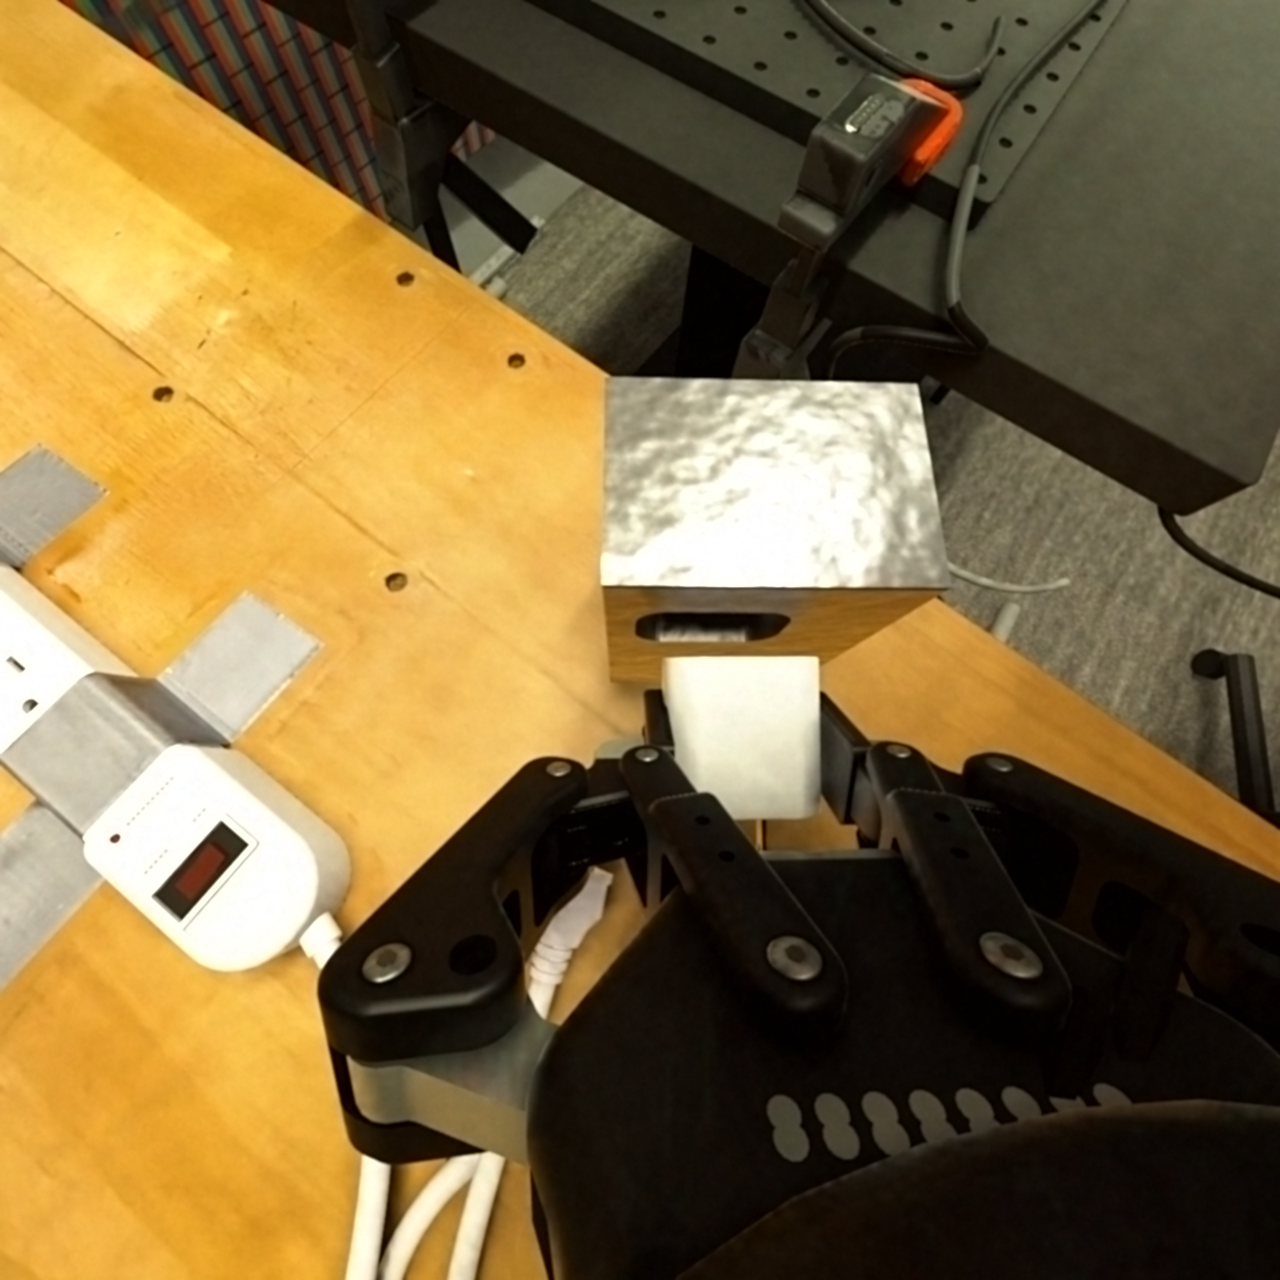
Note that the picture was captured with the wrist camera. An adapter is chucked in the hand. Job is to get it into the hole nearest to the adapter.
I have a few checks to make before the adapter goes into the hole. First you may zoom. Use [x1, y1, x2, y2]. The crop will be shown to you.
[560, 570, 900, 910]
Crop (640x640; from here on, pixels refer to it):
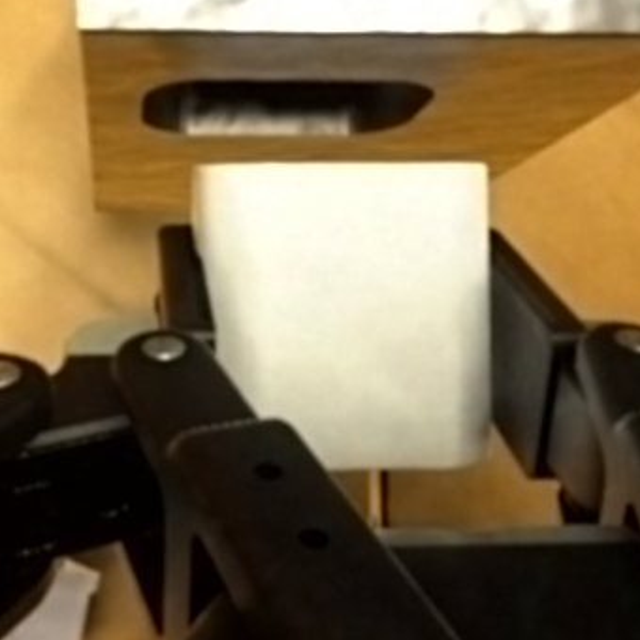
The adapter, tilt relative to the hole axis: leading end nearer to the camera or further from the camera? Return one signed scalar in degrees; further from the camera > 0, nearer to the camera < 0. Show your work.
If it were straight, the adapter would be seen about 77° from end-on
It's seen about 90° from end-on
Its rear end leans 90 - 77 = 13° further from the camera, so its leading end points nearer to the camera
So: -13
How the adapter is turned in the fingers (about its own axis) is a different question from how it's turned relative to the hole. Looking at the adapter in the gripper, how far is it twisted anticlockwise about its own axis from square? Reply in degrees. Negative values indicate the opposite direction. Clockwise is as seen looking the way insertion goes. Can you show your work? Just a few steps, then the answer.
Across its leading end, its midline runs from (193, 165) to (472, 164)
Square in the fingers, that would run from (194, 165) to (471, 164)
So it's rolled about 1° anticlockwise
So: 1
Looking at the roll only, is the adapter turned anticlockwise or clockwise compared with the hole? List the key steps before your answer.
Across its leading end, its midline runs from (193, 165) to (472, 164)
Matched to the hole, that would run from (194, 165) to (470, 164)
So it's rolled about 2° anticlockwise
So: anticlockwise
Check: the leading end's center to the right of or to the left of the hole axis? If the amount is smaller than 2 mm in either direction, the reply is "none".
right
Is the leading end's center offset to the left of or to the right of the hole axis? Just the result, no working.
right
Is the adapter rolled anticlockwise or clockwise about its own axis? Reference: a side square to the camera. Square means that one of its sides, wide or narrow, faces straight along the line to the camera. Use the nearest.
clockwise
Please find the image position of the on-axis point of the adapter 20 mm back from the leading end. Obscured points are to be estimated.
(334, 297)
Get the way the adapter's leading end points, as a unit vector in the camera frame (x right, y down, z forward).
[0.00, -1.00, 0.04]
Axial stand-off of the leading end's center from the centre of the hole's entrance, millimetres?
9.1 mm
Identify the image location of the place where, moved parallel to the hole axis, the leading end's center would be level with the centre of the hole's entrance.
(329, 106)
